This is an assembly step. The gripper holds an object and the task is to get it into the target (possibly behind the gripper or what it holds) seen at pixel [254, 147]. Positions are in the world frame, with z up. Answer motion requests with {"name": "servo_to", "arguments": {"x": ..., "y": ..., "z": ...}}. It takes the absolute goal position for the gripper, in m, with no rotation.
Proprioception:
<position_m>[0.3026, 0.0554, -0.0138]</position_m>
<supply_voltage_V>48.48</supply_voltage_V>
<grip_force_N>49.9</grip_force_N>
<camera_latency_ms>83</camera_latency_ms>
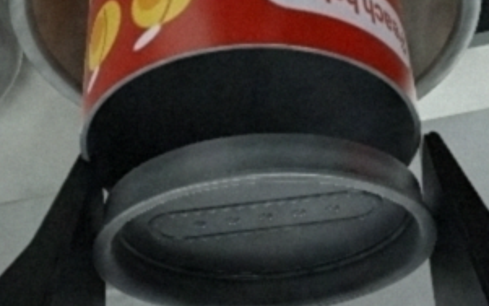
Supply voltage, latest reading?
48.48 V
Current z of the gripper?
-0.0138 m
